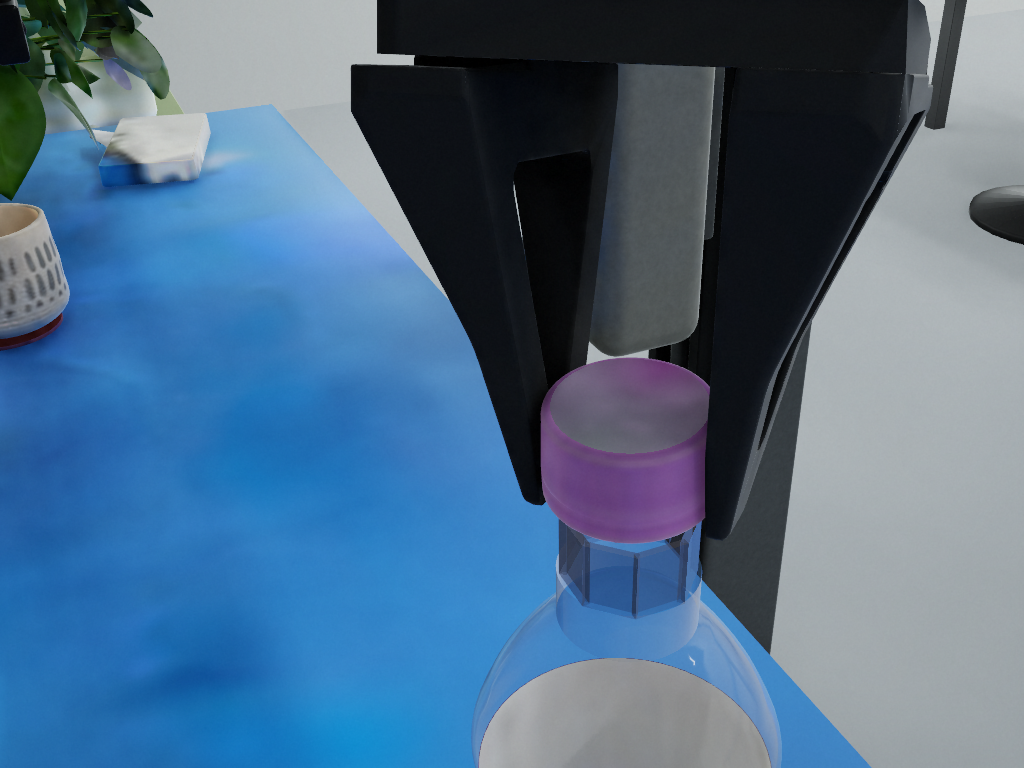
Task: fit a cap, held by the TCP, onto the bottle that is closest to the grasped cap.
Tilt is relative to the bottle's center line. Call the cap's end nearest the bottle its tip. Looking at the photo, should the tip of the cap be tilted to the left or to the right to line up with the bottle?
To the left.
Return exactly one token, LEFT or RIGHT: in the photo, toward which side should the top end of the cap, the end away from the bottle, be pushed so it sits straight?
RIGHT
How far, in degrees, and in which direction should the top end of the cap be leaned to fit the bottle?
1.8° to the right
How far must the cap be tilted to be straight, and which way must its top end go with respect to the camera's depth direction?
5.4 degrees, top end away from the camera
